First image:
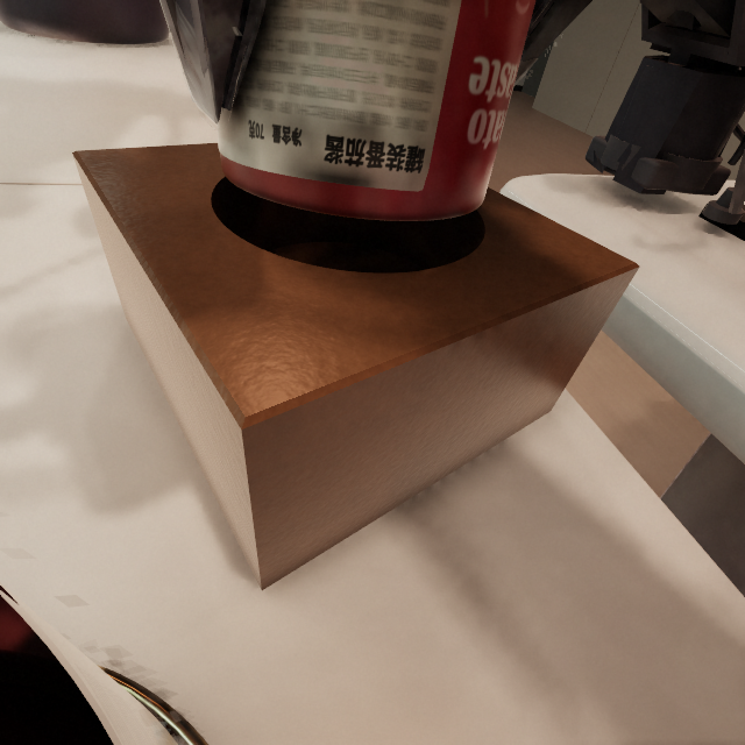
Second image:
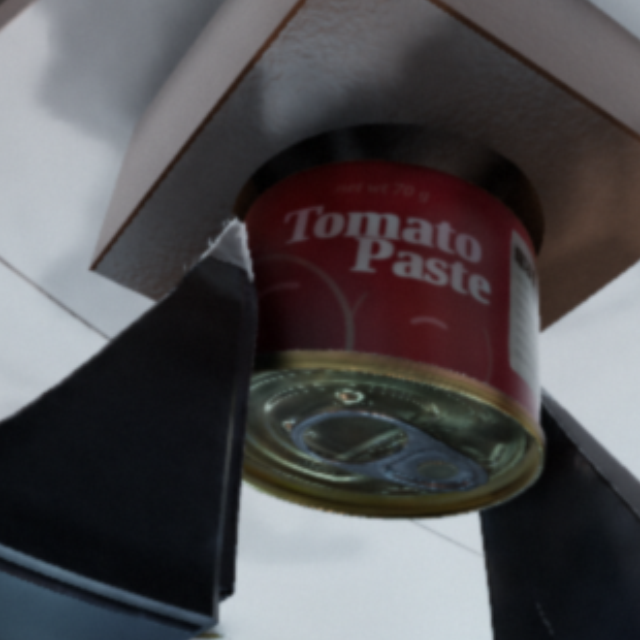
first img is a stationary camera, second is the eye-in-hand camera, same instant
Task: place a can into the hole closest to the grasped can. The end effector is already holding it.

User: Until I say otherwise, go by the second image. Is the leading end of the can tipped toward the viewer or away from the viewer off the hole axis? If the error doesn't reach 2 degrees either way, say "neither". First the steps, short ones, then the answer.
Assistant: If it were straight, the can would be seen about 49° from end-on
It's seen about 52° from end-on
Its tail end leans 52 - 49 = 3° away from the viewer, so its leading end points toward the viewer
Answer: toward
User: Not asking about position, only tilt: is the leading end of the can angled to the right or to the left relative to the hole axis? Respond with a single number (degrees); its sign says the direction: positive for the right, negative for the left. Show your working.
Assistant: Leading end at (387, 259)
30 mm back along its center line: (367, 409)
If it were straight, that would be at (390, 406)
The difference has a component of 23.8 px to the left
At about 6.58 px/mm, that's 23.8 / 6.58 = 3.6 mm
Its tail end leans asin(3.6 / 30) = 7° that way, so its leading end points to the right
Answer: 7
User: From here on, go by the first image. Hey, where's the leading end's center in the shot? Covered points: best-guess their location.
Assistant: (356, 183)
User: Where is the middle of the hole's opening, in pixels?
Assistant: (352, 202)
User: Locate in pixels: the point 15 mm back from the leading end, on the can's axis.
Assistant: (363, 97)
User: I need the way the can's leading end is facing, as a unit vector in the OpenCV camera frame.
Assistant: [-0.12, 0.81, 0.58]
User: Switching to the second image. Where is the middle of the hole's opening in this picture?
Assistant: (387, 243)
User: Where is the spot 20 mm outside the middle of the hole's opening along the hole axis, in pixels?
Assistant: (389, 333)
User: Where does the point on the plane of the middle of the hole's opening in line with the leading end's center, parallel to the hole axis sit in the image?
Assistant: (386, 242)
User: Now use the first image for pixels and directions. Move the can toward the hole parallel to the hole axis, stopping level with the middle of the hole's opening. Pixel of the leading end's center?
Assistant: (354, 202)
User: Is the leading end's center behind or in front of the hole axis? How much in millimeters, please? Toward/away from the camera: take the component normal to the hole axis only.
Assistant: 0.1 mm behind
